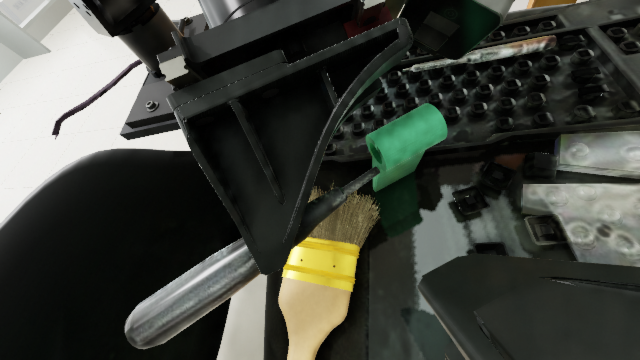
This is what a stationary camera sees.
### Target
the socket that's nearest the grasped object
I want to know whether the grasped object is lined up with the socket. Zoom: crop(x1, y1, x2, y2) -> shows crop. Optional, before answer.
crop(310, 100, 430, 220)
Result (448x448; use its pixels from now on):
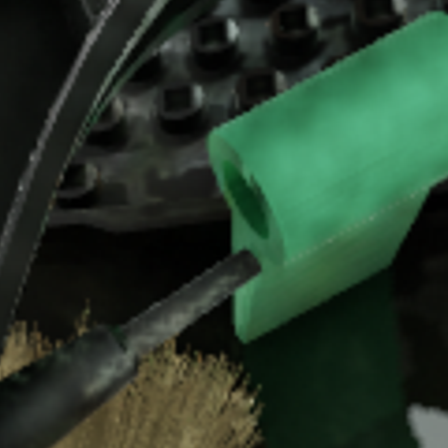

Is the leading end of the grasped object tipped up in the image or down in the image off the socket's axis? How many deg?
Up, 6 degrees

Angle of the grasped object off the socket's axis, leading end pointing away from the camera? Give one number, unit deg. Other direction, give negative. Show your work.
If it were straight, the grasped object would be seen about 78° from end-on
It's seen about 77° from end-on
Its rear end leans 78 - 77 = 1° toward the camera, so its leading end points away from the camera
Answer: 1
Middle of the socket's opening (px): (245, 200)
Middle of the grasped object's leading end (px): (253, 259)
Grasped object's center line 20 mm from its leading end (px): (138, 338)
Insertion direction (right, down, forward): [0.88, -0.48, 0.00]
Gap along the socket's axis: 3.8 mm
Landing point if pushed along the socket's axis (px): (276, 247)
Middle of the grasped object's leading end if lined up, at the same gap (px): (222, 212)
